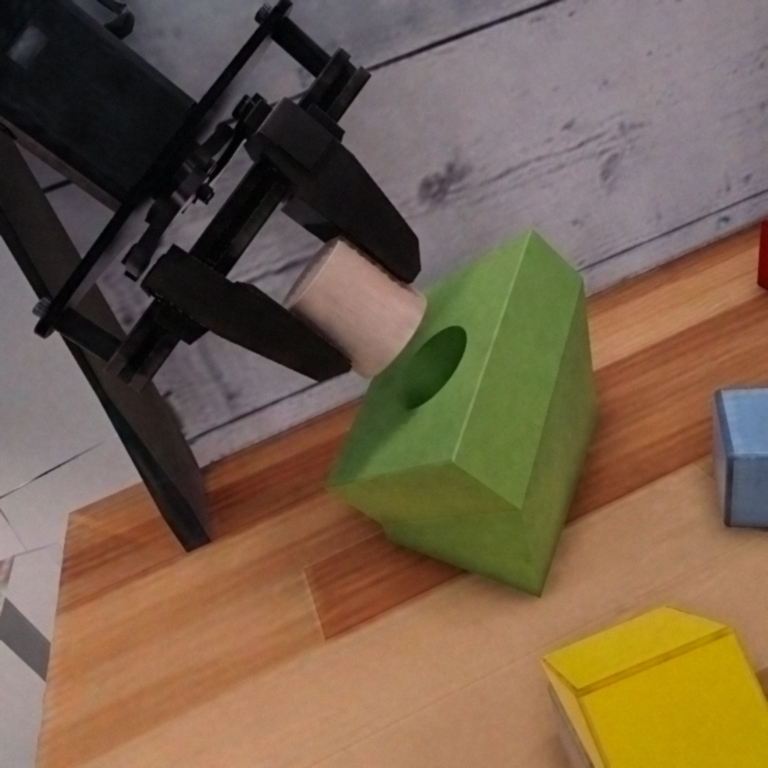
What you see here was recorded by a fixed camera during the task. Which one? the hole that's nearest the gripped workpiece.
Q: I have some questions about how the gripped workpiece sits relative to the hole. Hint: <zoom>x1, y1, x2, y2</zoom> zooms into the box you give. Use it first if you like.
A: <zoom>260, 220, 500, 460</zoom>
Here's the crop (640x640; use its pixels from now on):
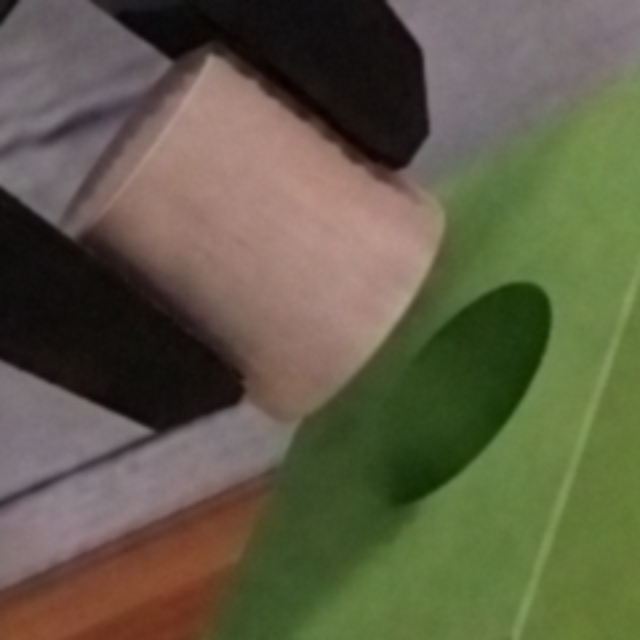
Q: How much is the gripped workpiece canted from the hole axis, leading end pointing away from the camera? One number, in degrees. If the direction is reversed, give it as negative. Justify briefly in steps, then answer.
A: If it were straight, the gripped workpiece would be seen about 70° from end-on
It's seen about 74° from end-on
Its back end leans 74 - 70 = 4° farther from the camera, so its leading end points closer to the camera
Answer: -4
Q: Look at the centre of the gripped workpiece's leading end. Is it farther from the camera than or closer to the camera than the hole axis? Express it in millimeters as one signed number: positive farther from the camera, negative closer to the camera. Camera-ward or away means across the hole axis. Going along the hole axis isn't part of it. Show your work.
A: Leading end at [357, 313], hole at [453, 392]
Gap along the axis ≈ 15.2 mm
Pushed straight in, it lands at [462, 394]
Its miss has a component of 8.5 px closer to the camera
Scale that way ≈ 3.88 px/mm
Offset = 8.5 / 3.88 = 2.2 mm
Answer: -2.2
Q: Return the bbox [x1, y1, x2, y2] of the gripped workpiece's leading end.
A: [271, 203, 448, 426]
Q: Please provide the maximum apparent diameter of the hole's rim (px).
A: 271
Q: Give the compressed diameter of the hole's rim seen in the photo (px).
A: 112
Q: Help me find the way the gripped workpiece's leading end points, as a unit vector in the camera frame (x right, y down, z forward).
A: [0.77, 0.56, 0.31]
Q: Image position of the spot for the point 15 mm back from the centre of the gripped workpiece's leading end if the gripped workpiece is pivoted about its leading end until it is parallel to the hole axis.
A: [246, 228]
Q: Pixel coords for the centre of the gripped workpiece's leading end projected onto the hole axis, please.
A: [349, 311]
